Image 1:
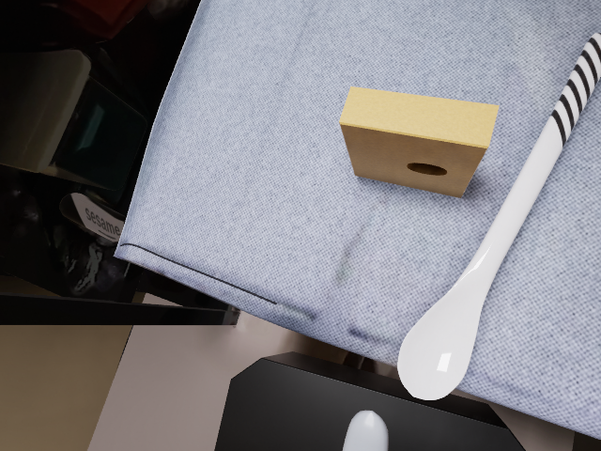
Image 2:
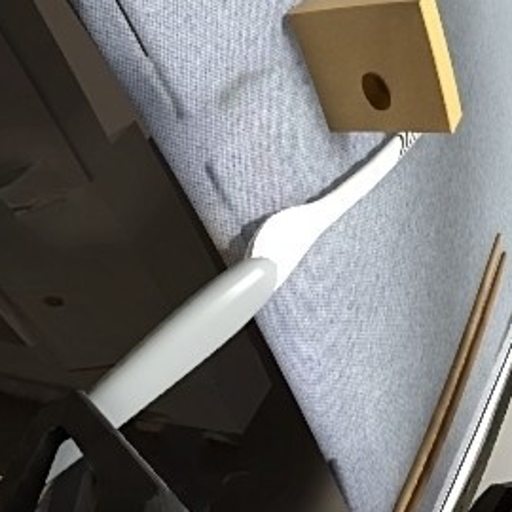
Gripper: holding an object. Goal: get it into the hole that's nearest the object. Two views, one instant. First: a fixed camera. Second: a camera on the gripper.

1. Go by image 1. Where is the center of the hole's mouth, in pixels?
[426, 169]
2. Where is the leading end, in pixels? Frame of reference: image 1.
[372, 411]
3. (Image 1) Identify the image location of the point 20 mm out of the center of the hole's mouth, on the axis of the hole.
[414, 212]
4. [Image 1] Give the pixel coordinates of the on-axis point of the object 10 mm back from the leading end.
[368, 433]
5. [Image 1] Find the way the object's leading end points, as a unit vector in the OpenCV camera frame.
[0.10, -0.97, -0.21]
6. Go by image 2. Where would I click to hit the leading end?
[275, 263]
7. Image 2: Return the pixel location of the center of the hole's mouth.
[376, 91]
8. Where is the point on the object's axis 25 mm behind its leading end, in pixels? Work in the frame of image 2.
[212, 317]
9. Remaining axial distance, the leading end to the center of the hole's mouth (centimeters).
10.01 cm
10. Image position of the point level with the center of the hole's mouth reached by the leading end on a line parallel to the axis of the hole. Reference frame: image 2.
[383, 102]
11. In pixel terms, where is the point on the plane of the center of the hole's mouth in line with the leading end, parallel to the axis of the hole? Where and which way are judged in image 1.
[438, 169]
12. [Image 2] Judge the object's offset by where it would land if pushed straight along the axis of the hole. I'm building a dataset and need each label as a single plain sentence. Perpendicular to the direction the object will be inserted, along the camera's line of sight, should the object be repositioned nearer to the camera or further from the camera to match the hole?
It should be repositioned nearer to the camera.
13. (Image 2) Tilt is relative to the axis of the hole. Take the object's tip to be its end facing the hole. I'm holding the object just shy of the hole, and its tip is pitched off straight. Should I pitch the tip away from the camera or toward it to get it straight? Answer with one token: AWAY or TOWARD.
AWAY
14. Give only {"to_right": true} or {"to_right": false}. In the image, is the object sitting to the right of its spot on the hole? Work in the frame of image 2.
{"to_right": true}
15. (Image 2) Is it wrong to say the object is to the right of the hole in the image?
No
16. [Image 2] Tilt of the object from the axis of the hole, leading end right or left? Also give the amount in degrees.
14° right
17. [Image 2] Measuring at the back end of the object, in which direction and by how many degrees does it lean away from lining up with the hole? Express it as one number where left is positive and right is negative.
+14°
